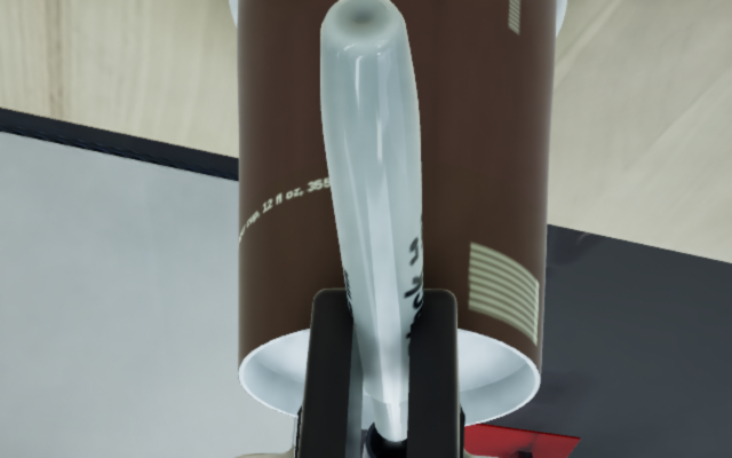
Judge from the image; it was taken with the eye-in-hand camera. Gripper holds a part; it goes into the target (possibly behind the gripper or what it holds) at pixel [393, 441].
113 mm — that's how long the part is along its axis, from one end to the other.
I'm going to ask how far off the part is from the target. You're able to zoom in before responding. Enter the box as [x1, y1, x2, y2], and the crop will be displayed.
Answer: [330, 328, 460, 458]
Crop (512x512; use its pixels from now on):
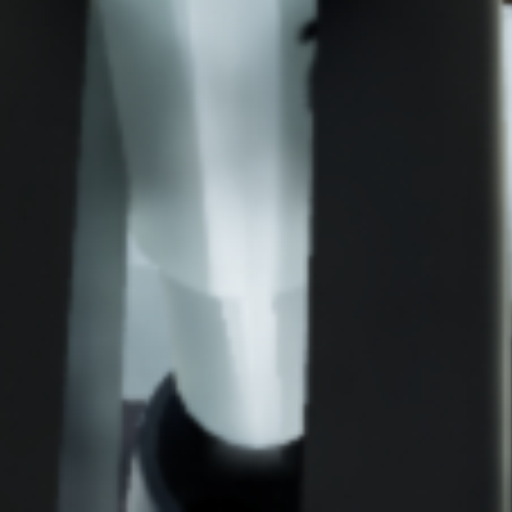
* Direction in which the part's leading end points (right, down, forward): [0.06, 0.52, 0.85]
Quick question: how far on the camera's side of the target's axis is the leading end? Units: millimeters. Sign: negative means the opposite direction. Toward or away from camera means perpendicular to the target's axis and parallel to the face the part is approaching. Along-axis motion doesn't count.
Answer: -1.6
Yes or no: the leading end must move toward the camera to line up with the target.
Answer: Yes
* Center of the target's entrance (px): (250, 445)
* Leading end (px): (258, 364)
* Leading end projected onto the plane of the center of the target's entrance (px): (247, 416)
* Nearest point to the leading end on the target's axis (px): (261, 394)
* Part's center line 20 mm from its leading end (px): (247, 227)
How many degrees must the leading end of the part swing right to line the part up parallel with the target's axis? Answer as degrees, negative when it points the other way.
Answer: -5
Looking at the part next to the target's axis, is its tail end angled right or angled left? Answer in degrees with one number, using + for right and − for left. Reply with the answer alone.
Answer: -5
